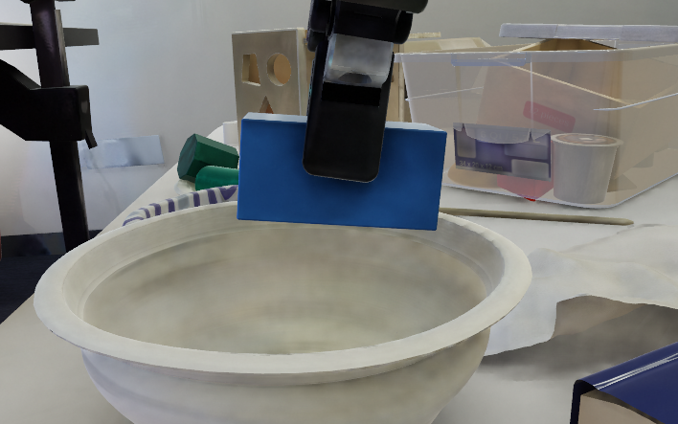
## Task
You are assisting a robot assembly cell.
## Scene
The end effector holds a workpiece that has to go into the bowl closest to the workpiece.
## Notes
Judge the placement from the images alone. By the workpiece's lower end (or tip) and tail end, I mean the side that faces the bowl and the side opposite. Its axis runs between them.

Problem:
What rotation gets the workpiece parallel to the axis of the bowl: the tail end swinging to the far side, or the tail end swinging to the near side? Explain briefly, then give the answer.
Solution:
If it were straight, the workpiece would be seen about 75° from end-on
It's seen about 78° from end-on
Its tail end leans 78 - 75 = 3° to the far side, so its lower end points to the near side
Answer: near side
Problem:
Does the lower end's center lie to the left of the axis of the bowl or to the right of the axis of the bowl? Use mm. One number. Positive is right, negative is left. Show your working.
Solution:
Lower end at [333, 214], bowl at [285, 254]
Gap along the axis ≈ 14.1 mm
Pushed straight in, it lands at [335, 256]
Its miss has a component of 49.9 px right
Scale that way ≈ 3.05 px/mm
Offset = 49.9 / 3.05 = 16.4 mm
Answer: 16.4
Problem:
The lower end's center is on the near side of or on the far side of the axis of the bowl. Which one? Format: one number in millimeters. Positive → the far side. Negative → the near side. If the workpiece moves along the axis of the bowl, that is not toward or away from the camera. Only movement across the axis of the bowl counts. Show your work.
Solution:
Lower end at [333, 214], bowl at [285, 254]
Gap along the axis ≈ 14.1 mm
Pushed straight in, it lands at [335, 256]
Its miss has a component of 4.5 px to the near side
Scale that way ≈ 1.0 px/mm
Offset = 4.5 / 1.0 = 4.5 mm
Answer: -4.5
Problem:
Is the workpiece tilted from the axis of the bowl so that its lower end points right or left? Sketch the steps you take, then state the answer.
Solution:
Lower end at [333, 214]
10 mm back along its center line: [336, 184]
If it were straight, that would be at [332, 184]
The difference has a component of 3.4 px right
At about 3.16 px/mm, that's 3.4 / 3.16 = 1.1 mm
Its tail end leans asin(1.1 / 10) = 6° that way, so its lower end points left
Answer: left
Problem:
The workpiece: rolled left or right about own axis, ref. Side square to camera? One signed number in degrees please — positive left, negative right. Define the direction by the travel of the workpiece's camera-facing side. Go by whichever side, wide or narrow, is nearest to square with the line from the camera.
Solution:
-5
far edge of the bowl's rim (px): [288, 202]
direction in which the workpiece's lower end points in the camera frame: [-0.07, 0.98, 0.20]
